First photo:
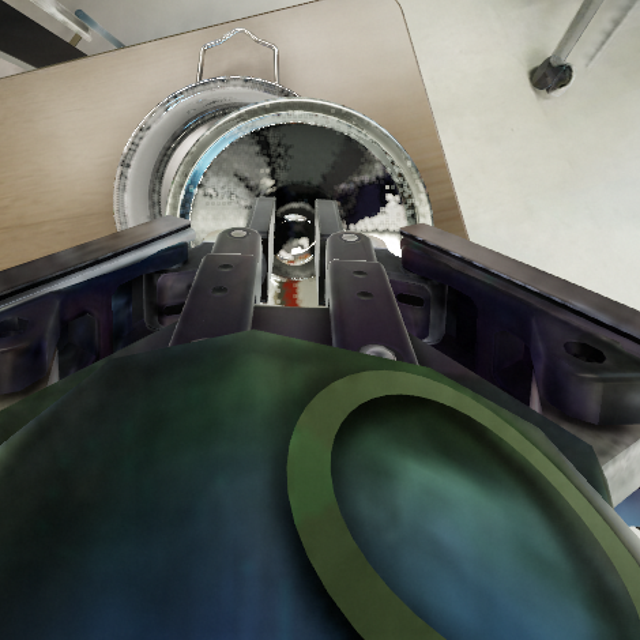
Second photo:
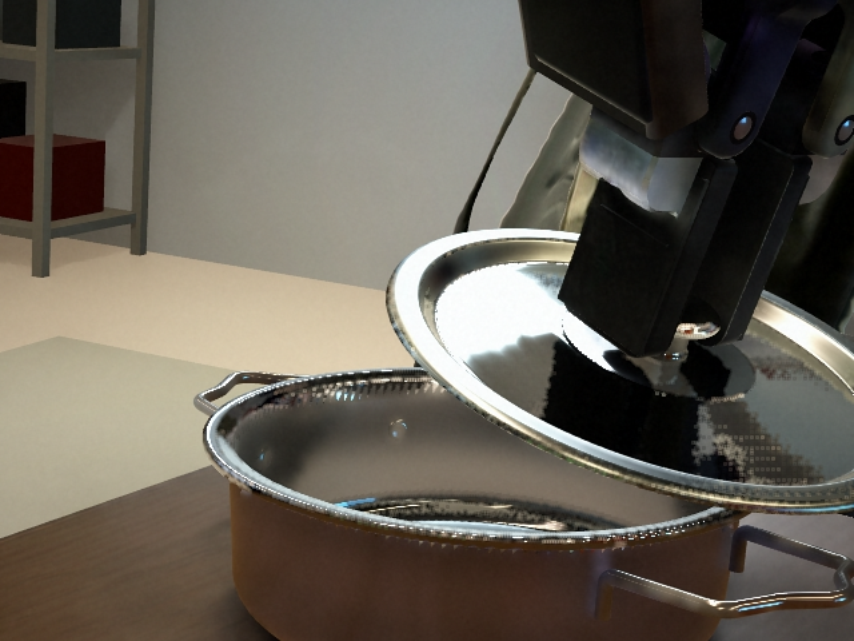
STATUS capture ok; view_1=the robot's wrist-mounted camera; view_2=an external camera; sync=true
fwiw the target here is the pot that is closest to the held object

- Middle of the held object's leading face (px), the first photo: (296, 229)
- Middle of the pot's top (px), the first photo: (230, 193)
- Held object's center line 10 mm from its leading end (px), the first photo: (294, 238)
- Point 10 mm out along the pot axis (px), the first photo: (225, 192)
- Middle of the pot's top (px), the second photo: (487, 439)
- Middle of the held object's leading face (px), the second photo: (651, 366)
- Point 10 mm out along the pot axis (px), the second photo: (491, 384)
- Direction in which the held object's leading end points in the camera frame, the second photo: [-0.24, 0.88, 0.42]
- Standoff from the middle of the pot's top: 12.6 mm
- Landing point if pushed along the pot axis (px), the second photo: (645, 433)
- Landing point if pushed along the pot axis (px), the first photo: (297, 227)
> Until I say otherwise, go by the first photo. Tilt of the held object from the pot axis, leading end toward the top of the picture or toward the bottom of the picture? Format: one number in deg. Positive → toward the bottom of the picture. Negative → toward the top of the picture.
-16
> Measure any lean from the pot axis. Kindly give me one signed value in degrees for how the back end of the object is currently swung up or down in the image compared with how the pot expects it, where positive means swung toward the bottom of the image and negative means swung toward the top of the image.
+16°
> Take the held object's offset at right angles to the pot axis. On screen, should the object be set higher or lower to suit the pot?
higher
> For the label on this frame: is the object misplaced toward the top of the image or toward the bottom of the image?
Bottom
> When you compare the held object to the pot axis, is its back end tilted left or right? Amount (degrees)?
Left, 1°
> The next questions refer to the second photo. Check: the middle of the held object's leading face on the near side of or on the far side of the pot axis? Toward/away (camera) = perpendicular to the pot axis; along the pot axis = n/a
Far side
